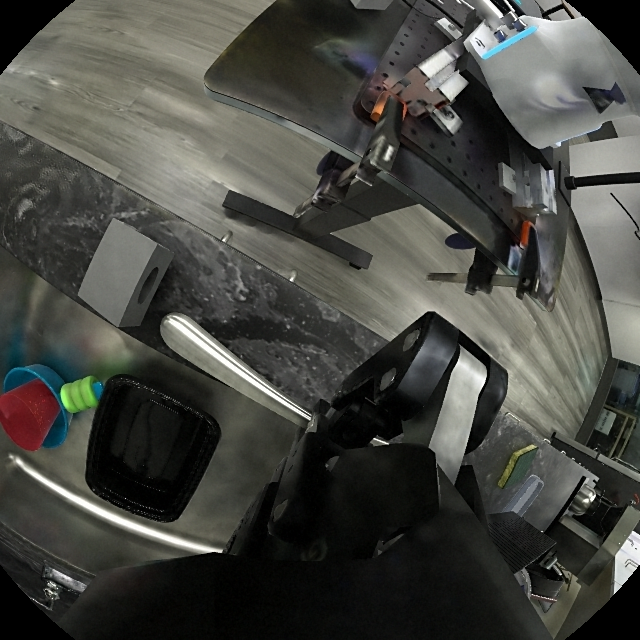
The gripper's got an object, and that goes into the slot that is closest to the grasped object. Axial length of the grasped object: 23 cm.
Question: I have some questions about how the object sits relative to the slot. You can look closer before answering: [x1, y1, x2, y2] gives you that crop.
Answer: [130, 250, 290, 410]
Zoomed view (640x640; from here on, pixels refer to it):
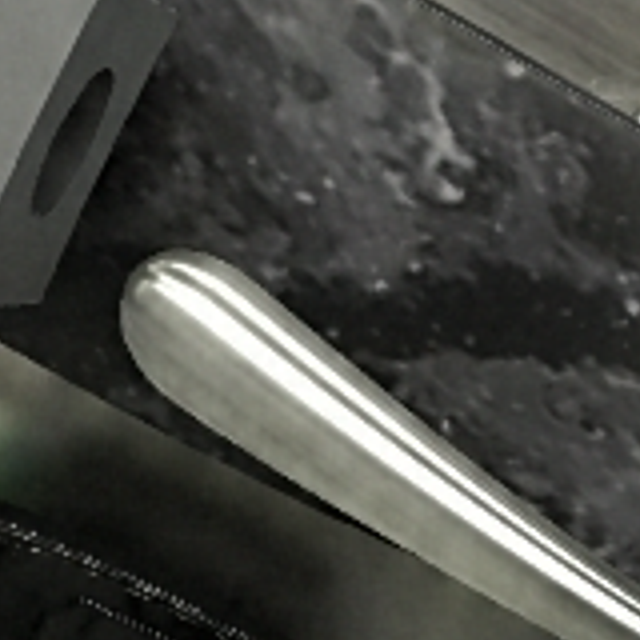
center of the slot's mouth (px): (71, 143)
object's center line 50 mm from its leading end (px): (415, 488)
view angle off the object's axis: 67 degrees
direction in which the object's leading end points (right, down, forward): [-0.83, -0.55, -0.06]
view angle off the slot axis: 60 degrees
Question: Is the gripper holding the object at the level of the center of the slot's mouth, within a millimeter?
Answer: no
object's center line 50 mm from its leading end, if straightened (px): (431, 462)
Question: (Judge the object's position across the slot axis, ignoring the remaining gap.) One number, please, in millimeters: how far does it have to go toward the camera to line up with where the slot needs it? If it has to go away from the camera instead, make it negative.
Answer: +11.6 mm
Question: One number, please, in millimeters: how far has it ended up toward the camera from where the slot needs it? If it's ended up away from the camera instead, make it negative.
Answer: -11.6 mm
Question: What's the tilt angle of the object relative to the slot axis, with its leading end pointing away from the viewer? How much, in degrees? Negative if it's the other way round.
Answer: 0
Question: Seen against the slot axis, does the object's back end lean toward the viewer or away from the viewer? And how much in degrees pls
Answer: 0 degrees
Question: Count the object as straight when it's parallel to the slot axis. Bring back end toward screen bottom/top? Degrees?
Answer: Toward screen top, 5°
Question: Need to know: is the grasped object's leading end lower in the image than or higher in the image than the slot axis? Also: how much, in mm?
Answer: lower, 10.8 mm
